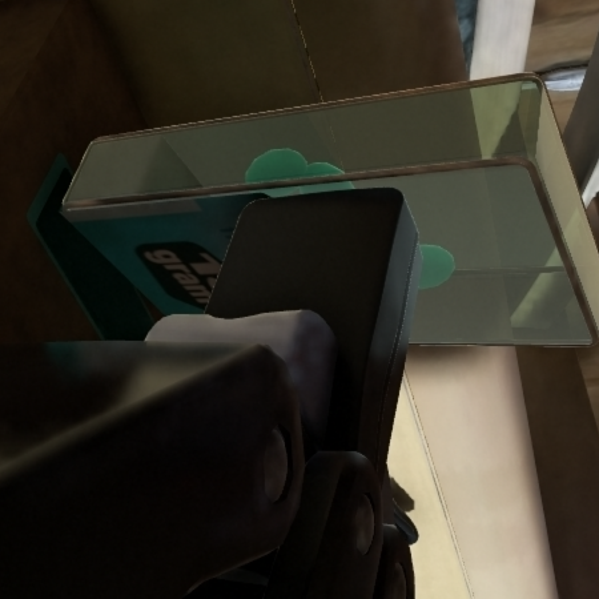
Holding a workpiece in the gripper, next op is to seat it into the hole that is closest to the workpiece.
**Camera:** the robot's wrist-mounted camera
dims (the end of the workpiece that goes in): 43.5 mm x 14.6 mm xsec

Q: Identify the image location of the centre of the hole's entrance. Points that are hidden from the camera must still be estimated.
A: [105, 287]

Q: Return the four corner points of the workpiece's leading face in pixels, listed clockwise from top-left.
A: [86, 134], [215, 278], [195, 345], [54, 208]

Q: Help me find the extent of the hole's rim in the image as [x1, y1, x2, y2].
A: [34, 161, 159, 399]

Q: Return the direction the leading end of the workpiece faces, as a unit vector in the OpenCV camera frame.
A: [-0.83, 0.06, 0.55]

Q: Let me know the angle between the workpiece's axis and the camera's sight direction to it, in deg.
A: 53°

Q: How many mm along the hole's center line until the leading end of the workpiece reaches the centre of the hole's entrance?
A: 8.0 mm

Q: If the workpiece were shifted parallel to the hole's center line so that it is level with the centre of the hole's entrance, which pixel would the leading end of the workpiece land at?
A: [103, 253]

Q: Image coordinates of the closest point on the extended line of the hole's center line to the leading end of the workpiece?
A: [147, 282]

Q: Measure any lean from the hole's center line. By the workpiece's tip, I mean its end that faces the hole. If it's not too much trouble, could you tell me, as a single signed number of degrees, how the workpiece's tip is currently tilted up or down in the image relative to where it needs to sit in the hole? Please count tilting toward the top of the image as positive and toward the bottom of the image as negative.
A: +3°

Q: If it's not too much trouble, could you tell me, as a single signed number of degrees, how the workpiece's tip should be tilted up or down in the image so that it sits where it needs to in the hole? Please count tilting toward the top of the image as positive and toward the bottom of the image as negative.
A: -3°

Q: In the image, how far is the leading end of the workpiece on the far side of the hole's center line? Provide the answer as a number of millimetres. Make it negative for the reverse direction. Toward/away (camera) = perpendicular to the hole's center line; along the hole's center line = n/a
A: 0.7

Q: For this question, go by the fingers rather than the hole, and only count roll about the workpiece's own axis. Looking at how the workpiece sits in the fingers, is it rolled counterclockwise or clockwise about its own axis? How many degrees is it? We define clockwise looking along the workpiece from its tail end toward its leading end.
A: counterclockwise, 10°

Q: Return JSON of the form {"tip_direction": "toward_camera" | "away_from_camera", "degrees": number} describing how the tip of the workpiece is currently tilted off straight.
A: {"tip_direction": "away_from_camera", "degrees": 12}

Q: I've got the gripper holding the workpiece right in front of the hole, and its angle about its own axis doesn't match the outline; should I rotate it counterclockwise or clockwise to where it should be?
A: Rotate it 11° clockwise.
